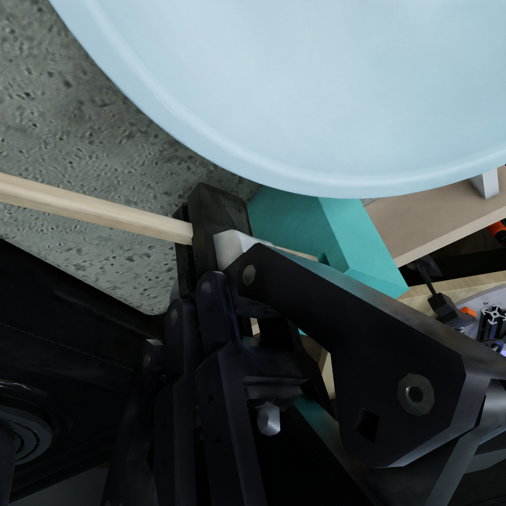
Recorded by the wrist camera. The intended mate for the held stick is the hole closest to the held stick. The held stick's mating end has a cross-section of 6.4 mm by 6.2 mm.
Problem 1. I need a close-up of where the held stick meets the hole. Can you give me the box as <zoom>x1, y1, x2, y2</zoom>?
<zoom>260, 230, 360, 330</zoom>
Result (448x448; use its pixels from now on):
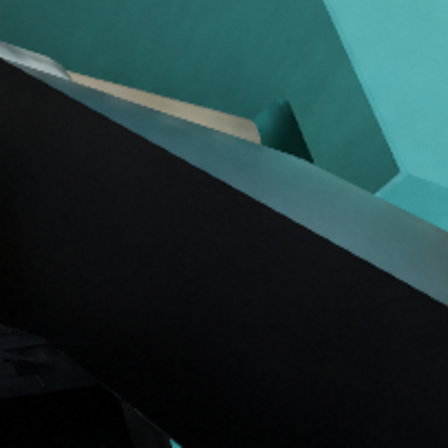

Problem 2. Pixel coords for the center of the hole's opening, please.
(265, 164)

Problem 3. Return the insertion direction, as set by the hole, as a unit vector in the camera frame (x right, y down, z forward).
[0.80, 0.26, 0.54]

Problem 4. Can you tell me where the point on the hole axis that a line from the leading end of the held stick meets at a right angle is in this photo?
(259, 162)

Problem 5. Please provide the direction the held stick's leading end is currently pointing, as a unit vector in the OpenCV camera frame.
[0.76, 0.19, 0.62]

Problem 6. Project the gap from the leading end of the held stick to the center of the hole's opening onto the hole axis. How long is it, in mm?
1 mm

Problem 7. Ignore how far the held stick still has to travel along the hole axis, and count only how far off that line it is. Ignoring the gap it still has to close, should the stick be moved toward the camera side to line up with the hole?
Yes

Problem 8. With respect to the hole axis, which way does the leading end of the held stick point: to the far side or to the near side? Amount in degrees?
5.8° to the far side

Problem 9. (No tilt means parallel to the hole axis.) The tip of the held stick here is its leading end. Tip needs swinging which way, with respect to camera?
Toward the camera.

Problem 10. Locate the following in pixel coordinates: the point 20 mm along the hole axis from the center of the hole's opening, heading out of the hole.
(107, 112)

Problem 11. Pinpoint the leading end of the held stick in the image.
(242, 160)

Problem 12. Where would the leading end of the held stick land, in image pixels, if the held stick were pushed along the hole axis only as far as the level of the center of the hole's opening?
(248, 162)

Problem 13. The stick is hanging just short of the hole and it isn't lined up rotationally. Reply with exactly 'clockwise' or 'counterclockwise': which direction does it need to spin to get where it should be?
counterclockwise

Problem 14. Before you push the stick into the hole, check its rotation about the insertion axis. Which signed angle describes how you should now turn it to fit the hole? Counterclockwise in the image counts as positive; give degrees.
+6.0°
